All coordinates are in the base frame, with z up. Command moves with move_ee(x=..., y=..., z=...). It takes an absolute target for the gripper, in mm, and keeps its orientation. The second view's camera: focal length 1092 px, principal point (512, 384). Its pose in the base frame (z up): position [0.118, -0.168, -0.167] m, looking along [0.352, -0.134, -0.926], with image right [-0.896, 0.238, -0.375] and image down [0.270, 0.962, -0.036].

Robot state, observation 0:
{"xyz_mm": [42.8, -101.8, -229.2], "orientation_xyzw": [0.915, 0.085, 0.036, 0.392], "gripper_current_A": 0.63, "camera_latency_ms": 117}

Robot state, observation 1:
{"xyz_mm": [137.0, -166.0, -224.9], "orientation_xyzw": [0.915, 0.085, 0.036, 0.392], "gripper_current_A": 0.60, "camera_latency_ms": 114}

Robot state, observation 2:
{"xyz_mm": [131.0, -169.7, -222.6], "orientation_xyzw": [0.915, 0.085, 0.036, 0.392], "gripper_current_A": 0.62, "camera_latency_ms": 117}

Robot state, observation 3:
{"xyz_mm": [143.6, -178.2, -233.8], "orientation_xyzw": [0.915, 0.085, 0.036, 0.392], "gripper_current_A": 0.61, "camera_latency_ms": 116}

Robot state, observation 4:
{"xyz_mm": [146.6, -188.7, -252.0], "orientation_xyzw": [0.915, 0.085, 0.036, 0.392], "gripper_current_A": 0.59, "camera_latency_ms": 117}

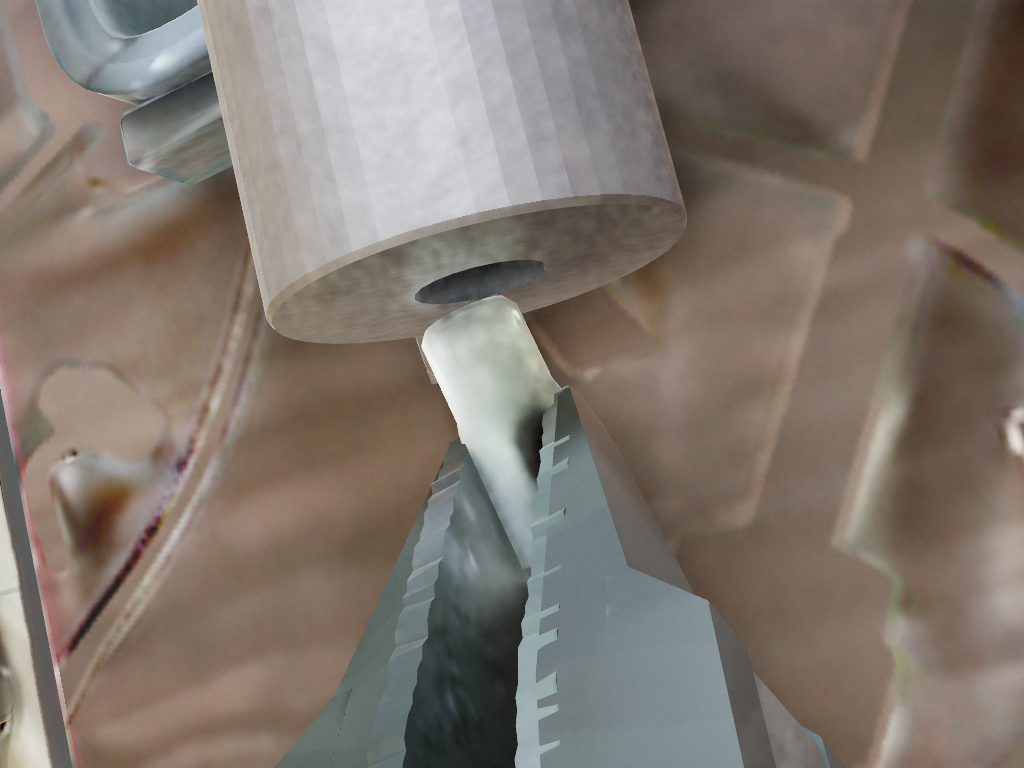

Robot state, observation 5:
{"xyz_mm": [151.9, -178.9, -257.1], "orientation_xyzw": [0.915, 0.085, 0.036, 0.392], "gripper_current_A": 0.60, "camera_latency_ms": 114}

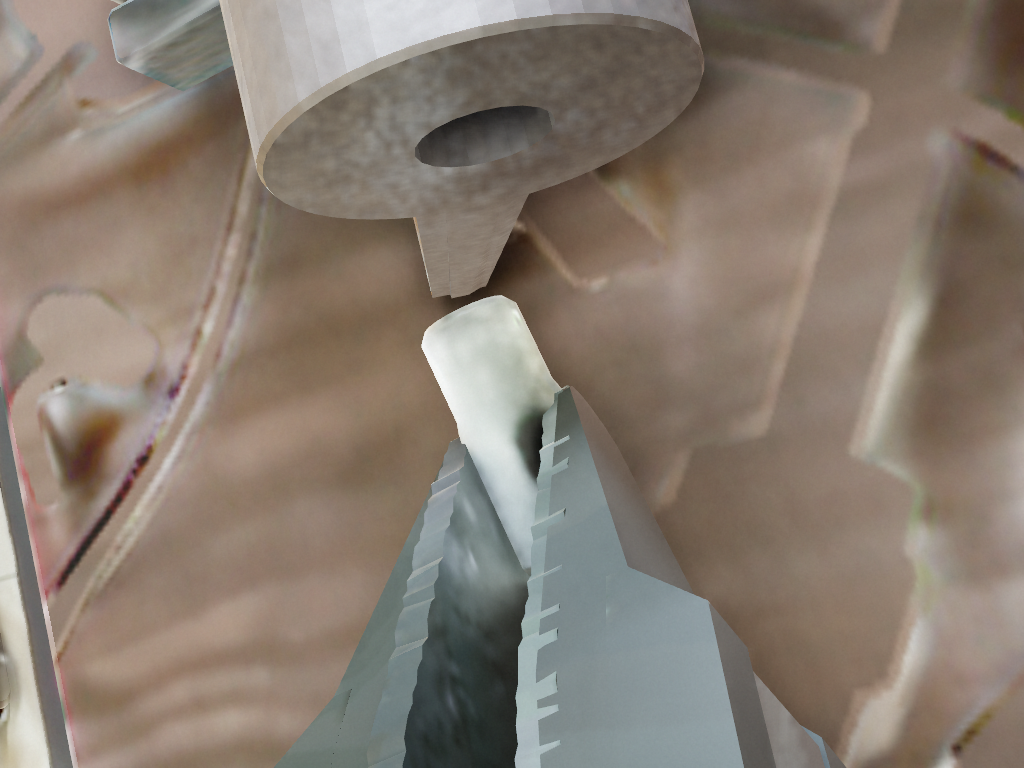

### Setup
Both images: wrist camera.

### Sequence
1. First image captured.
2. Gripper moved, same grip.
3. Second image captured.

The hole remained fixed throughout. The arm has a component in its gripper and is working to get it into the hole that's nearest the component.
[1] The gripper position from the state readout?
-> [151.9, -178.9, -257.1]

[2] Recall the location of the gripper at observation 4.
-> [146.6, -188.7, -252.0]

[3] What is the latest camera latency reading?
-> 114 ms
